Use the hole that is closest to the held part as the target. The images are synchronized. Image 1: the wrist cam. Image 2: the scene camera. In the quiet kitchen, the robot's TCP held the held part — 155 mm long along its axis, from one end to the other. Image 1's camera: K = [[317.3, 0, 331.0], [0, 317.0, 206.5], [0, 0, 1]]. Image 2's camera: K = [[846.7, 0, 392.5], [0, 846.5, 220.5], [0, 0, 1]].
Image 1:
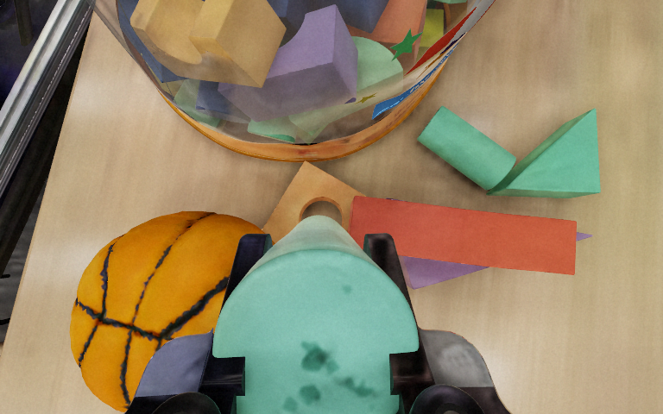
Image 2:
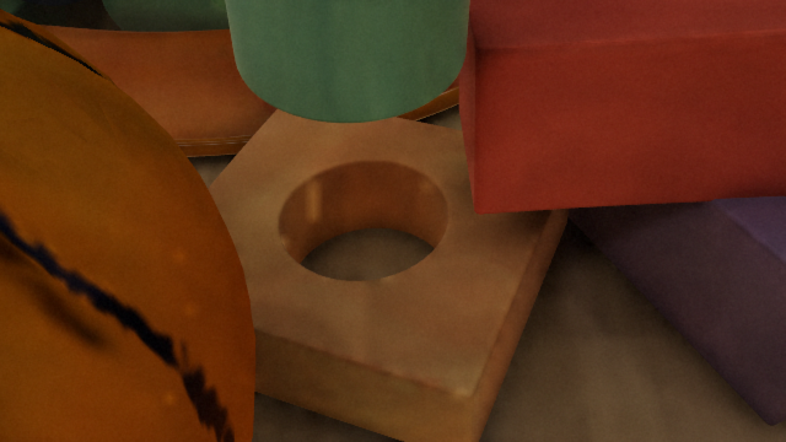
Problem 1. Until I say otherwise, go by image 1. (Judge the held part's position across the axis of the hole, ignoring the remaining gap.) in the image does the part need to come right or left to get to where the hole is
right
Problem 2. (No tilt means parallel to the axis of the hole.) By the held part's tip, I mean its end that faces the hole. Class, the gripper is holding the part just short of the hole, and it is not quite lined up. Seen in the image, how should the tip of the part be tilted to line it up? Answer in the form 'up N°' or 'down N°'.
down 7.0°
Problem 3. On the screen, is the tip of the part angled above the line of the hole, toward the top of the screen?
Yes
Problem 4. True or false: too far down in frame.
True
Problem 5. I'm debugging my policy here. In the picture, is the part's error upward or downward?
Downward
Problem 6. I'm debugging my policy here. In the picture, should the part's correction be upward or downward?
Upward
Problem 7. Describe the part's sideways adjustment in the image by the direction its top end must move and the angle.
Left, 1.5°
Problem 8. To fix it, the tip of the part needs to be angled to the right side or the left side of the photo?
It needs to be angled to the right side.
